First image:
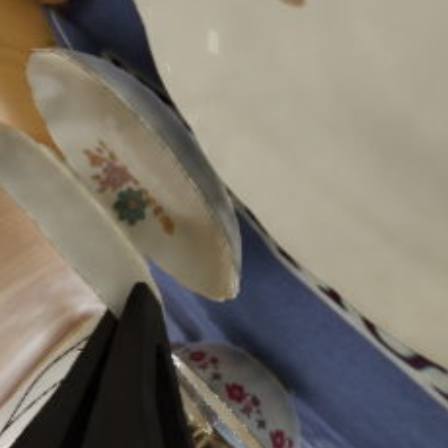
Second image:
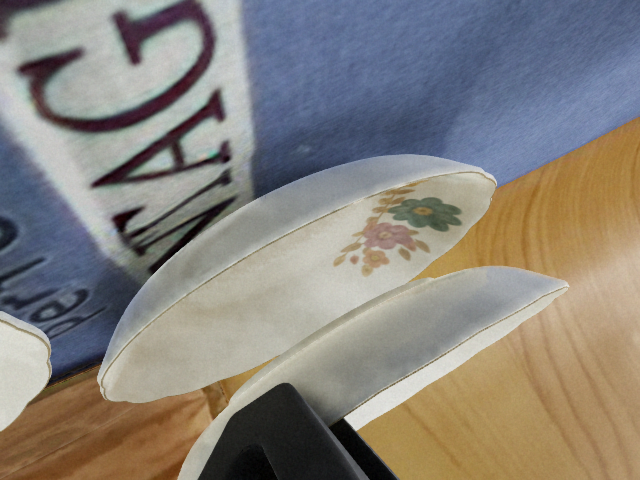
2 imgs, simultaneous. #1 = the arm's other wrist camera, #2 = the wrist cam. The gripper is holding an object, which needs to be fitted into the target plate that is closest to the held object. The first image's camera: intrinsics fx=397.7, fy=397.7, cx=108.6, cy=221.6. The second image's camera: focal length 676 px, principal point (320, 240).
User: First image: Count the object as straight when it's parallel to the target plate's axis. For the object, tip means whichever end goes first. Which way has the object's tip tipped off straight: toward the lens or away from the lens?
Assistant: Toward the lens, by 2°.
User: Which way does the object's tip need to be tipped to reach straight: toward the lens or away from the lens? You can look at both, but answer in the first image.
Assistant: Away from the lens, by 2°.
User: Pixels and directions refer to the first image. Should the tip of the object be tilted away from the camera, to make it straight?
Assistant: Yes
